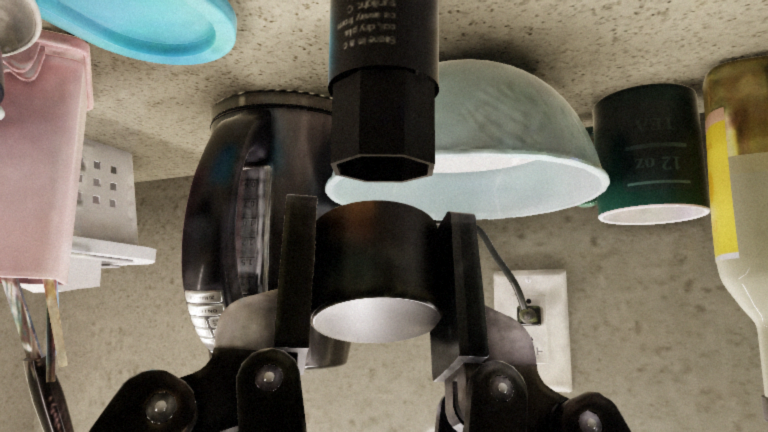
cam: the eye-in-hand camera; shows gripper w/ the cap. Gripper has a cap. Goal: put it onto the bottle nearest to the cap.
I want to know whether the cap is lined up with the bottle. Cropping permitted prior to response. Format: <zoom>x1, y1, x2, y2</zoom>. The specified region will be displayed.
<zoom>260, 80, 520, 340</zoom>
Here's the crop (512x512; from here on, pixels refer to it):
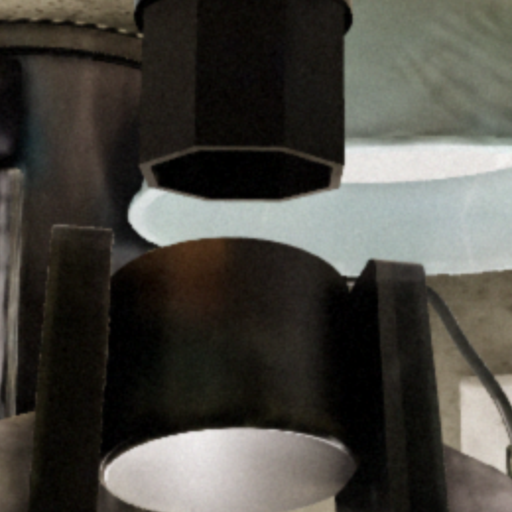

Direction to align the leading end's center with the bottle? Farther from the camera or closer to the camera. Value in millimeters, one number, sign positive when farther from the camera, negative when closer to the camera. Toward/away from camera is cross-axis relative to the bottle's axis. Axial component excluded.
-5.7

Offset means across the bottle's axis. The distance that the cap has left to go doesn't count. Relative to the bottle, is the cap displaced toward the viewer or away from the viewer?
Away from the viewer

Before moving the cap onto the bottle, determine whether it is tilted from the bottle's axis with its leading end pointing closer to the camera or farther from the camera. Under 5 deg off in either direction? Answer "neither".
Farther

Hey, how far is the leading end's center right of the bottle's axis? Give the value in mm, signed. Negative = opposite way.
-2.0

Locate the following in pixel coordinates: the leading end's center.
(225, 302)

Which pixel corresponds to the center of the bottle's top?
(242, 177)

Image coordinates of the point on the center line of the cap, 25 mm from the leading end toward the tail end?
(228, 479)

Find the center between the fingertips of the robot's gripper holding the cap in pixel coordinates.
(228, 277)

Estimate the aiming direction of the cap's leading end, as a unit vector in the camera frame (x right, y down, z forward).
[-0.02, -0.85, 0.52]

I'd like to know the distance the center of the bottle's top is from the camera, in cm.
14.2 cm

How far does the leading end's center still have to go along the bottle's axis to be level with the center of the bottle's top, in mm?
16.0 mm

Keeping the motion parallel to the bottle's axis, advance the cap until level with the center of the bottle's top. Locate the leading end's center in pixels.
(227, 188)
